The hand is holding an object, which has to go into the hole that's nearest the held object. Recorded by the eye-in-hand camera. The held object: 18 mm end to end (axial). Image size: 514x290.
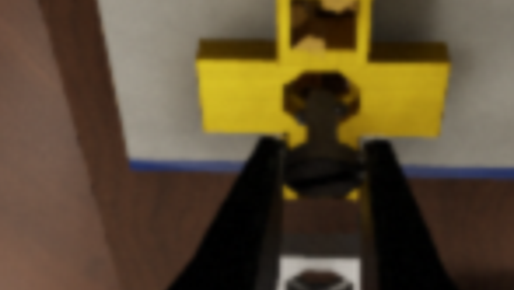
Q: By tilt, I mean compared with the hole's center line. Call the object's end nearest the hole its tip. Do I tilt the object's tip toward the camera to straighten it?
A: No.

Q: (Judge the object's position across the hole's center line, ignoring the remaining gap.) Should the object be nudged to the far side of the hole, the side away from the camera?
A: Yes

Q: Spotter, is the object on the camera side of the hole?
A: Yes

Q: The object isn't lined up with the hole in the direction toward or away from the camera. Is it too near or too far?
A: Too near
